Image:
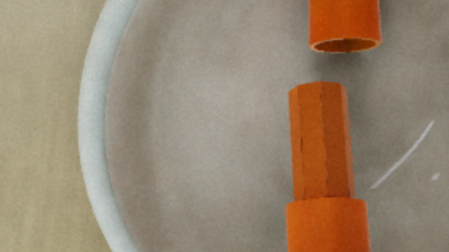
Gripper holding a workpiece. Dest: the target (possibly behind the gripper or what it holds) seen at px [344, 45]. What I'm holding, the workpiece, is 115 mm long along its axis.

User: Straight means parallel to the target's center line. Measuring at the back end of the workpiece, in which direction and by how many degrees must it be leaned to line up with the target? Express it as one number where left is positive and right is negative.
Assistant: +2°
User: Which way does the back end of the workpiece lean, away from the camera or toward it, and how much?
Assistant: Toward the camera, 10 degrees.
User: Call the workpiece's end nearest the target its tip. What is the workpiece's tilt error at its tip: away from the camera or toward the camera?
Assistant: The tip is off by 10° away from the camera.
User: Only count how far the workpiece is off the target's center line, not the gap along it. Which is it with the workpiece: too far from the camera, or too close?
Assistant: Too close to the camera, 10.3 mm.
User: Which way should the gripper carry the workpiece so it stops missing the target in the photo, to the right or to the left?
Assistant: It should carry it to the right.
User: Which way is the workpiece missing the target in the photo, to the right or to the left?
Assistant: It's missing it to the left.
